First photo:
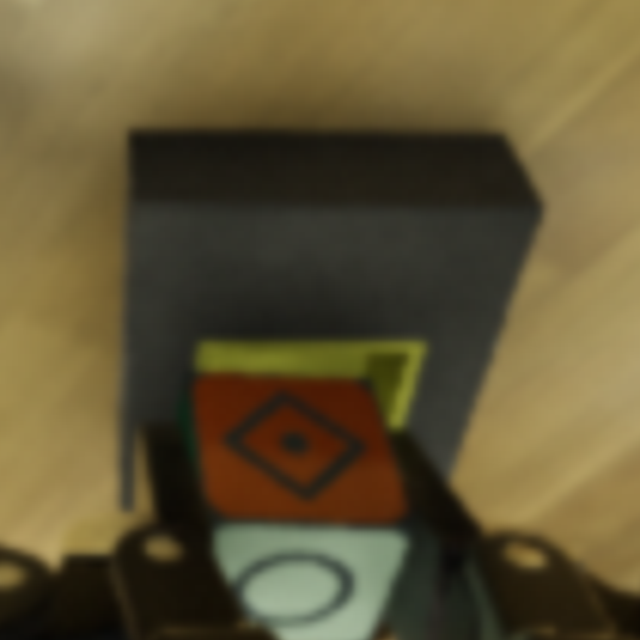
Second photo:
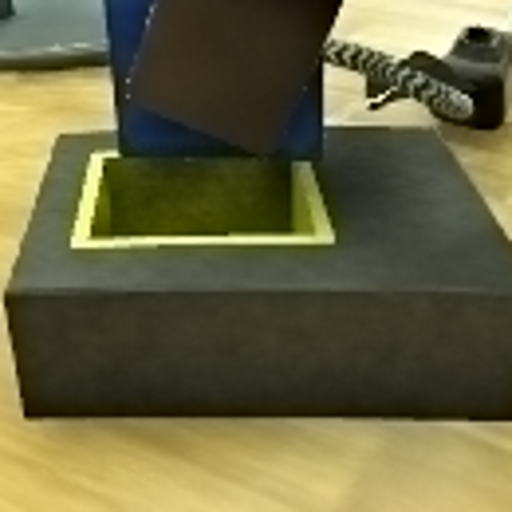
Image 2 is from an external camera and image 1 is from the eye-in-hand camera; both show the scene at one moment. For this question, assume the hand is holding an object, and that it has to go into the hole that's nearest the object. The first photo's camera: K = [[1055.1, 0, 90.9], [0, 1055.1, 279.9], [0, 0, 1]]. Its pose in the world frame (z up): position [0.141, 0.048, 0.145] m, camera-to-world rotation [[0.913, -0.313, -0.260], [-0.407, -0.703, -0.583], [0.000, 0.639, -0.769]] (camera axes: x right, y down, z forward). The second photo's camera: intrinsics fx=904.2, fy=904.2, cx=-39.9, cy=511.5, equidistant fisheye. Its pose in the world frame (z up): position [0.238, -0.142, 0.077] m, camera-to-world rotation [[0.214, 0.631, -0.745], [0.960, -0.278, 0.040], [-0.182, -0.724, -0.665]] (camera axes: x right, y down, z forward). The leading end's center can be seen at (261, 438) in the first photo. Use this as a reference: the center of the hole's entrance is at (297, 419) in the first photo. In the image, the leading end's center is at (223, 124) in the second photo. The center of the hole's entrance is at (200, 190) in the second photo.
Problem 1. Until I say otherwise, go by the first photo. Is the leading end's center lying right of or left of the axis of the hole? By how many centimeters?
left, 0.64 cm
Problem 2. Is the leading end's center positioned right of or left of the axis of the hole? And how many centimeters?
left, 0.64 cm
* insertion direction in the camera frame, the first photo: [0.00, -0.64, 0.77]
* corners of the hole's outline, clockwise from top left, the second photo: (104, 157), (293, 151), (317, 235), (87, 239)
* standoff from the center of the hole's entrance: 0.80 cm
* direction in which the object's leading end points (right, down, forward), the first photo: [-0.02, -0.62, 0.78]
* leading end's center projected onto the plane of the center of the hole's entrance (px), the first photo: (255, 402)
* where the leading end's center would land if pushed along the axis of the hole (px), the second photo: (225, 171)
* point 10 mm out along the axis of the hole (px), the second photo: (196, 129)
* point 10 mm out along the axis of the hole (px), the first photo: (306, 464)
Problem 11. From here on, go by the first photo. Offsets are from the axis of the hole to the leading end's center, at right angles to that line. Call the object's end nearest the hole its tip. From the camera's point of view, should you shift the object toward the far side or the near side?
The far side
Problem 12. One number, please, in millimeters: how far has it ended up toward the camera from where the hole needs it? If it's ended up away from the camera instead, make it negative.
+5.9 mm
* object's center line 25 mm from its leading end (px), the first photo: (287, 566)
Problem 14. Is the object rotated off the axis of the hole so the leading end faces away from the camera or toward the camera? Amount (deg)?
away, 1°
